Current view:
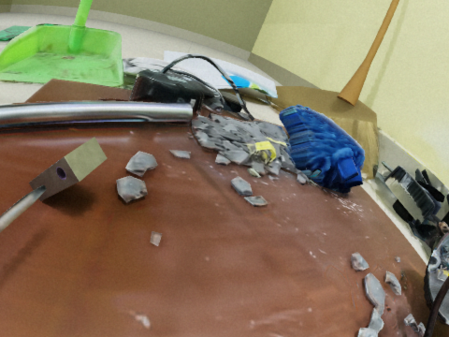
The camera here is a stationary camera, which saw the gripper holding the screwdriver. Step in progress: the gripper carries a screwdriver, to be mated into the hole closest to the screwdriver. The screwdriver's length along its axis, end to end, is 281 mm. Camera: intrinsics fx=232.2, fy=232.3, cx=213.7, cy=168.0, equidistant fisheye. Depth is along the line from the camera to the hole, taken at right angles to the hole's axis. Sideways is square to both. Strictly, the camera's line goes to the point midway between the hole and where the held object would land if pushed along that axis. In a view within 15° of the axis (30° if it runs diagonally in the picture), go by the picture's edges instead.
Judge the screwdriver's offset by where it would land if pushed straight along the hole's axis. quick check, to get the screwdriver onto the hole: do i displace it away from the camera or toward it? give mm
away from the camera, 4 mm

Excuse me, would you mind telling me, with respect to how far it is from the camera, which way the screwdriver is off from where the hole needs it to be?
Too near the camera
